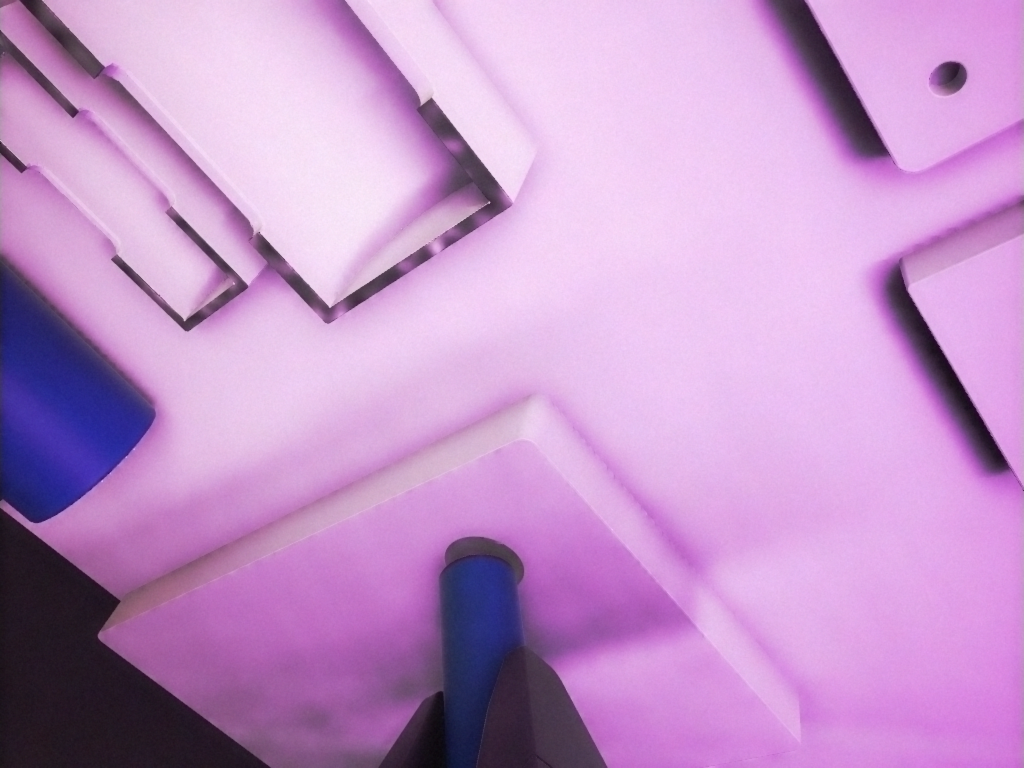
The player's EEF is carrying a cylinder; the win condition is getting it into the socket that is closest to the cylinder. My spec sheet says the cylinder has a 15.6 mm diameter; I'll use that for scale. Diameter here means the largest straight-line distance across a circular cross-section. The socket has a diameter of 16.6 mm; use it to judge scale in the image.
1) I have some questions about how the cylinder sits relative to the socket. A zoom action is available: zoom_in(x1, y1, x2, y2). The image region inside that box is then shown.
zoom_in(320, 450, 610, 740)
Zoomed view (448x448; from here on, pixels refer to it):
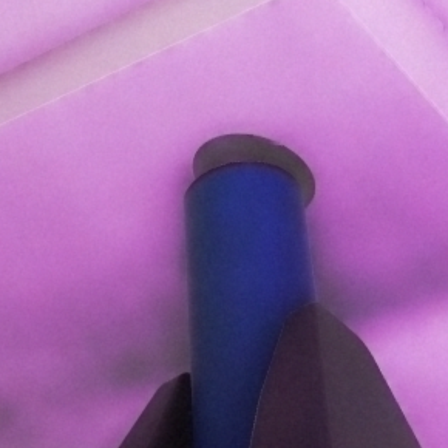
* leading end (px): (242, 198)
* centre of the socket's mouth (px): (253, 178)
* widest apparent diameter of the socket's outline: 124 px
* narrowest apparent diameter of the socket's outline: 79 px
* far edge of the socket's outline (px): (241, 215)
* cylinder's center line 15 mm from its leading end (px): (251, 295)
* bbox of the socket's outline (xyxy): [192, 134, 314, 219]
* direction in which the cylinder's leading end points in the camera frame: [-0.10, -0.61, 0.79]
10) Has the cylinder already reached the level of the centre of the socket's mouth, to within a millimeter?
no
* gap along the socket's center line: 5.9 mm
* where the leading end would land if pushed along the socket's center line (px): (253, 164)
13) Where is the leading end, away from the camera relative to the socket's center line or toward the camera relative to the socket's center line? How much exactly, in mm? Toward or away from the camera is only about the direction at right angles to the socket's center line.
2.9 mm toward
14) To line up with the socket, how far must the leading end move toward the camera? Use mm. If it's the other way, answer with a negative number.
-2.9
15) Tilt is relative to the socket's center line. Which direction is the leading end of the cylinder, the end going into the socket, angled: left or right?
left
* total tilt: 18 deg
